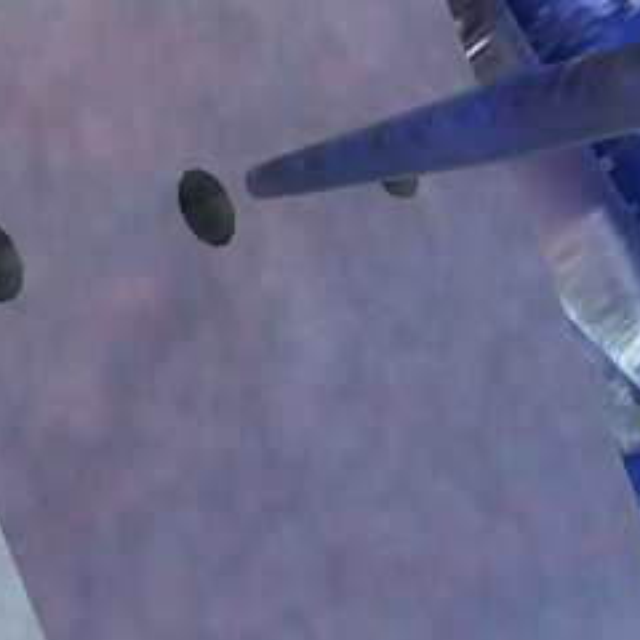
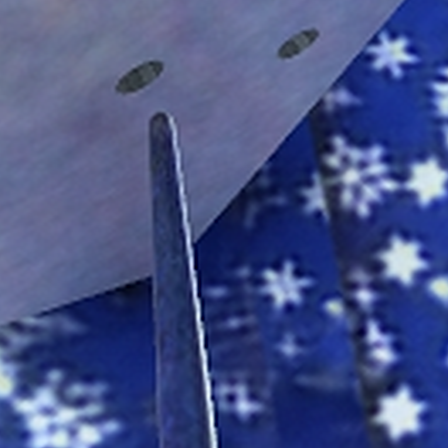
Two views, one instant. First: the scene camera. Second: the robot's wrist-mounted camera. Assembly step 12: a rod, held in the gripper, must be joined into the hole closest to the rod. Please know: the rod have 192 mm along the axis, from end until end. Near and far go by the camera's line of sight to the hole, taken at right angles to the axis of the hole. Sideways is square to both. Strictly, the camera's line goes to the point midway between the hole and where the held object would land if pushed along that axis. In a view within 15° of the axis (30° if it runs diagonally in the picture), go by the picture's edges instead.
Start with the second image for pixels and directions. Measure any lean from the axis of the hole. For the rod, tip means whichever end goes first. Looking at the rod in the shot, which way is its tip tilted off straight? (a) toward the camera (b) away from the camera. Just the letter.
b

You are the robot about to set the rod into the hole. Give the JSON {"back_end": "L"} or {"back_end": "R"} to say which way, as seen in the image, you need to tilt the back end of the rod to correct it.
{"back_end": "R"}

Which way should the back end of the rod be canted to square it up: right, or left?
It should be canted right.
